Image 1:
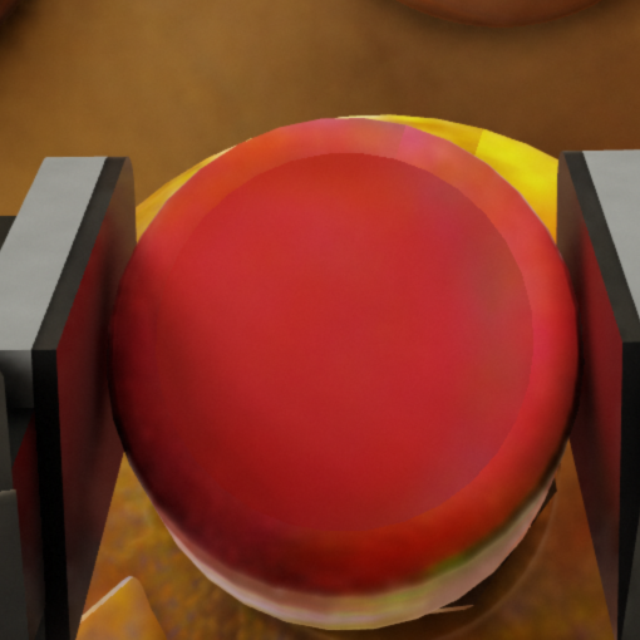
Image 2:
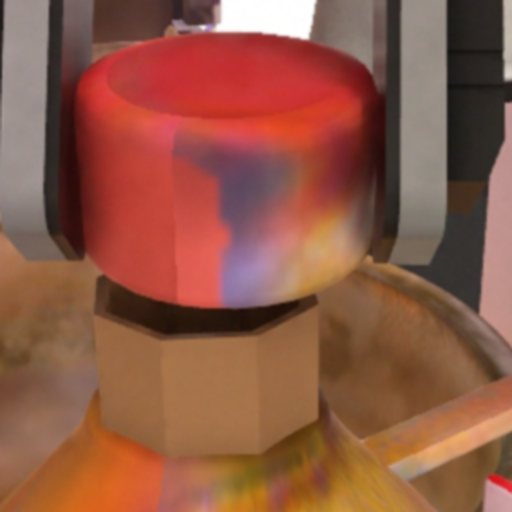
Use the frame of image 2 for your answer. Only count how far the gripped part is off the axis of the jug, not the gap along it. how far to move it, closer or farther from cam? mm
farther, 2.5 mm
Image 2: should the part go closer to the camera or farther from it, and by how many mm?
farther from the camera, 2.5 mm
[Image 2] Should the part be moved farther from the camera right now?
Yes
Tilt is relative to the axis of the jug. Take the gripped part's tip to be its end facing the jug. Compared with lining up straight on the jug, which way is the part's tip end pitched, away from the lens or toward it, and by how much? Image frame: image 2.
Away from the lens, 6°
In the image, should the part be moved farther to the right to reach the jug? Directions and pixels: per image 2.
No
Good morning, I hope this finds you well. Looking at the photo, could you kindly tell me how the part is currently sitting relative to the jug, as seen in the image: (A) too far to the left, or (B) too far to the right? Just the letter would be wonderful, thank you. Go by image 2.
B
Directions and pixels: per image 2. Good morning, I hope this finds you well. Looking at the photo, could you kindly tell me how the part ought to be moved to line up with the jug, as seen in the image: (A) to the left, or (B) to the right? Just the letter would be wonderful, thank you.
A
